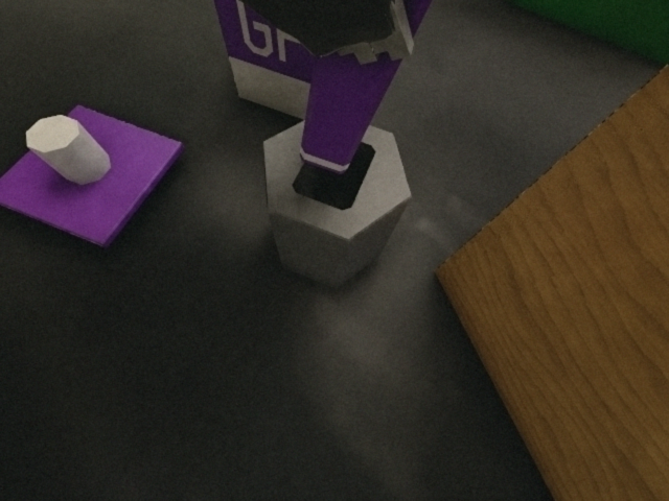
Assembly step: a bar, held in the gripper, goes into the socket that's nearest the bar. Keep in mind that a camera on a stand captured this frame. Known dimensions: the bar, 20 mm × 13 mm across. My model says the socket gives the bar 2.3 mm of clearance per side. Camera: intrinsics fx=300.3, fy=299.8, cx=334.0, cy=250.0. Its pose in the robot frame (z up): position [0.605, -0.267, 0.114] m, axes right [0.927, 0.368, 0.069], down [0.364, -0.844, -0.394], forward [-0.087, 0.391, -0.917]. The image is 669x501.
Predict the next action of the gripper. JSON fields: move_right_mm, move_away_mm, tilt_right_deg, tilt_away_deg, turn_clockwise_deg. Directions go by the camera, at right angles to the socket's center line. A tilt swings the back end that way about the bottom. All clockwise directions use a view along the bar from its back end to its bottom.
{"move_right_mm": 2.2, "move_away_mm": -5.9, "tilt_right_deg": -8, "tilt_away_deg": 11, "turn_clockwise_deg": 8}
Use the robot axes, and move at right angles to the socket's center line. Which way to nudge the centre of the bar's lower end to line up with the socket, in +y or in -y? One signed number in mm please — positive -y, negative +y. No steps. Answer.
5
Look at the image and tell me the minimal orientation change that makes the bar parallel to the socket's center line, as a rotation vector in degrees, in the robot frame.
[-8, -11, 0]
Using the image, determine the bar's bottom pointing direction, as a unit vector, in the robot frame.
[-0.19, 0.14, -0.97]
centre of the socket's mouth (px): [335, 167]
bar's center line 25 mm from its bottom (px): [352, 70]
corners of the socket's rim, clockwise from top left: [323, 128], [377, 147], [349, 212], [288, 190]
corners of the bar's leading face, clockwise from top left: [317, 101], [360, 117], [343, 178], [297, 162]
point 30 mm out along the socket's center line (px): [346, 67]
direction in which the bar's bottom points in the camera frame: [-0.19, 0.19, 0.96]
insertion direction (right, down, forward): [-0.07, 0.39, 0.92]
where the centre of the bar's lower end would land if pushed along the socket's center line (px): [329, 150]
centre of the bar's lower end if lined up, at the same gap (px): [336, 156]
